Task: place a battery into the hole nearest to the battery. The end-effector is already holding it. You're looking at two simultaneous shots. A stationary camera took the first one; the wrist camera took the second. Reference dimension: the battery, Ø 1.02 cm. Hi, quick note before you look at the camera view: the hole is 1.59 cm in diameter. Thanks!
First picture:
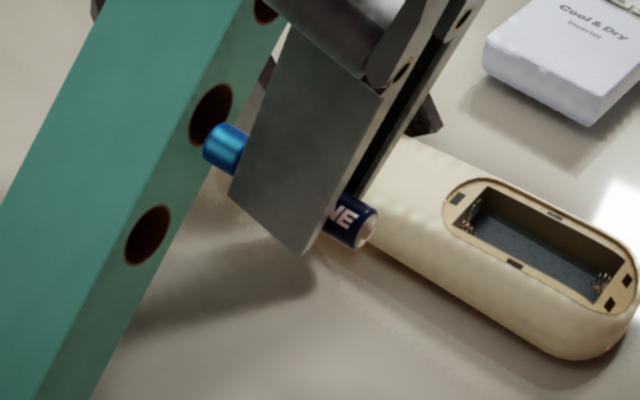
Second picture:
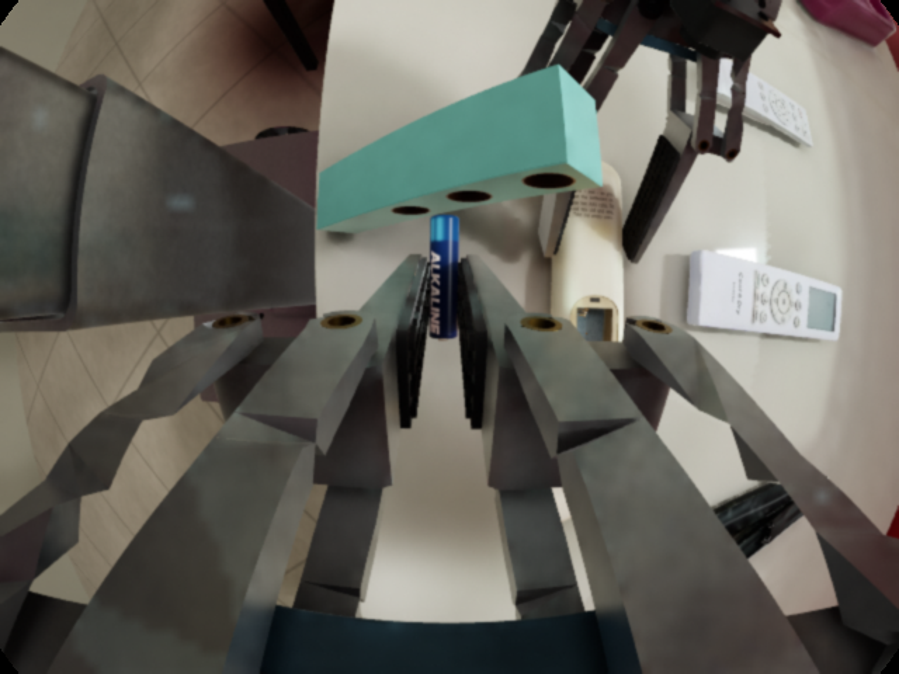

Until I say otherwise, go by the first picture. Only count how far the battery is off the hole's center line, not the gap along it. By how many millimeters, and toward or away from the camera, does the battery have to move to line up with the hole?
8.0 mm away from the camera.
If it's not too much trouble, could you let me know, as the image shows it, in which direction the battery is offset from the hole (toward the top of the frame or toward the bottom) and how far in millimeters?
Toward the bottom of the frame, 4.8 mm
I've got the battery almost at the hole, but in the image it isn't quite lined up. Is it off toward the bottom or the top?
bottom
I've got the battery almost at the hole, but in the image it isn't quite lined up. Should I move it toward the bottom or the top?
top
